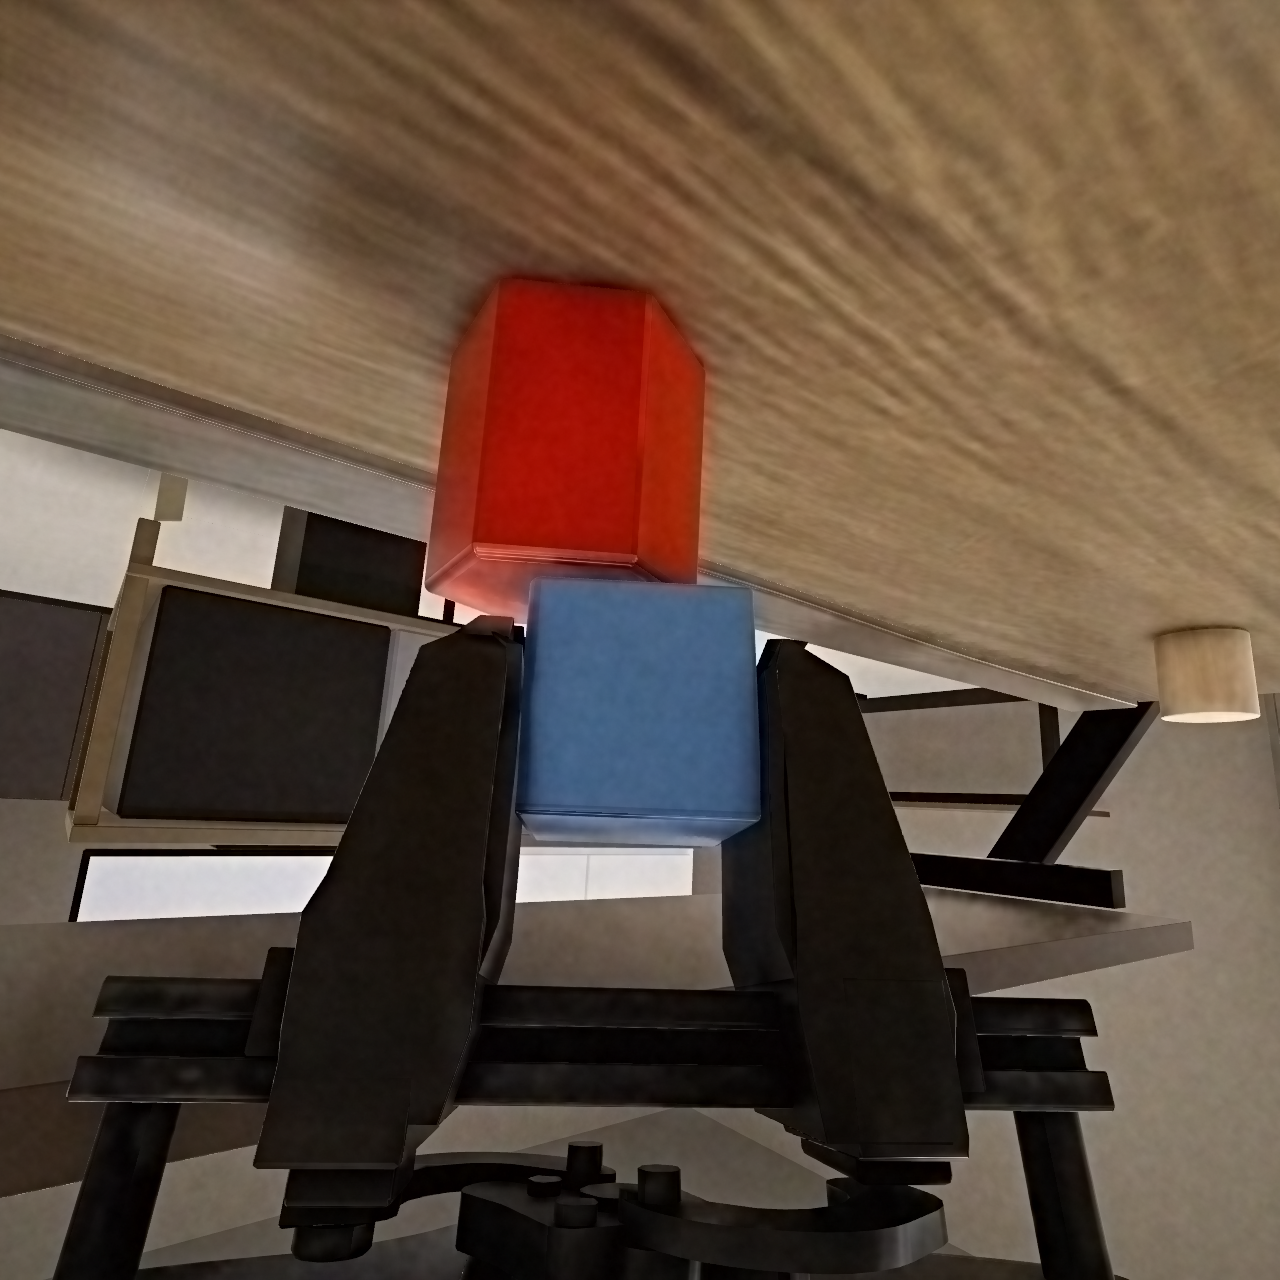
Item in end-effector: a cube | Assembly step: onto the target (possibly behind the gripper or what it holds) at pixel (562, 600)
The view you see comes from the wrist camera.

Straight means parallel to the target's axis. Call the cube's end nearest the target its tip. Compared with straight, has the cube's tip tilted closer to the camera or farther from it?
Farther from the camera.
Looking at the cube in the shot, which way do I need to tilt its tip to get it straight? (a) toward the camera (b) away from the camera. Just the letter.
a
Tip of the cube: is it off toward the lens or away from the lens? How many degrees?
Away from the lens, 8°
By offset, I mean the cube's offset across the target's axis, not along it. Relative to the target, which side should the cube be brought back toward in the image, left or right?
Left
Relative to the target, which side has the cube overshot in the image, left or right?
Right
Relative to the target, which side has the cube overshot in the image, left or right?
Right
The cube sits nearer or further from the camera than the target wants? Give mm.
Nearer, 8.2 mm.
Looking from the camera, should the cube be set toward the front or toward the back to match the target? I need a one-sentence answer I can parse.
It should be set toward the back.
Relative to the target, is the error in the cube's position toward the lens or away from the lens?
Toward the lens
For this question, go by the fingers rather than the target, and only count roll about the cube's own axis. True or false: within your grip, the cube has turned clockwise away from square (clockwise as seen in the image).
False
